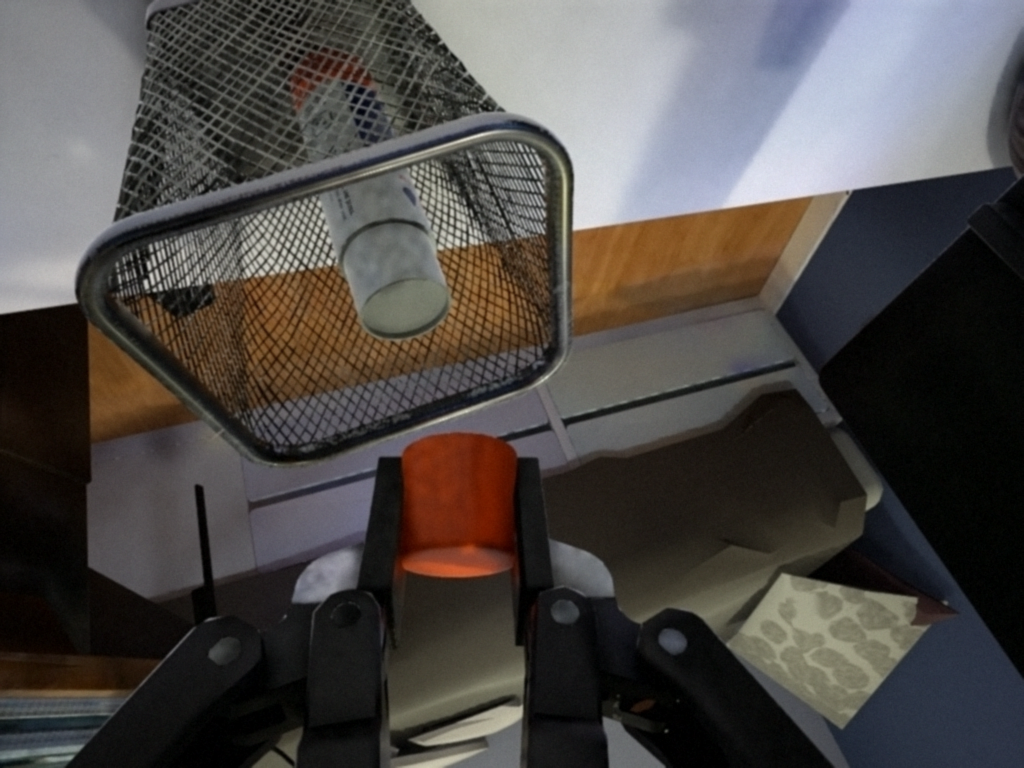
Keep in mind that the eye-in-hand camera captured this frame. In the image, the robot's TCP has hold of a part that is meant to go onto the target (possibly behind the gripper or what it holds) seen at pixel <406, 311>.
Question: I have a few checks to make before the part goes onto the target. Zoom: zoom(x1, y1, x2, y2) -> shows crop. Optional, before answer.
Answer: zoom(230, 250, 620, 640)
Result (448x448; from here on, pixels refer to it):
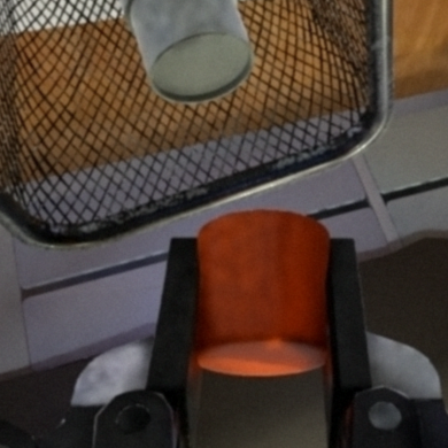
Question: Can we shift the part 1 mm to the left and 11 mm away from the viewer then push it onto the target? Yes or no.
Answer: No. That move goes the wrong way. Tilt the part's rear end 17° to the right, pivoting on its leading end. Move the part 1 mm to the left and 11 mm toward the viewer. Then guide it straight on.
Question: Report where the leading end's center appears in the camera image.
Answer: (264,237)
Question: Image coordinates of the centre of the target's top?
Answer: (202,70)
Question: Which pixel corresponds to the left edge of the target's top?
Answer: (150,86)
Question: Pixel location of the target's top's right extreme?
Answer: (254,53)
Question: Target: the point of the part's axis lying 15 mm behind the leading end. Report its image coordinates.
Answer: (263,307)
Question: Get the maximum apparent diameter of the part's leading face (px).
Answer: 132
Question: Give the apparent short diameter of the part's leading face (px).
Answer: 54
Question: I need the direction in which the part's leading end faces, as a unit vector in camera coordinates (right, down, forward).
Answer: [-0.03, -0.86, 0.51]
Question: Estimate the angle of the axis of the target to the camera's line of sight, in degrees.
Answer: 51
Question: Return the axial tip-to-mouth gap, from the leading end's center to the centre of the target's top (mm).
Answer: 39
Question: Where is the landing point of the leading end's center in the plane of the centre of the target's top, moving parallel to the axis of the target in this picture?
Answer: (216,95)
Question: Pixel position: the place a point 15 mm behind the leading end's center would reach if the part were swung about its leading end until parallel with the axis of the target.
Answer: (286,303)
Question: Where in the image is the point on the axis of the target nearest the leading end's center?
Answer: (252,218)
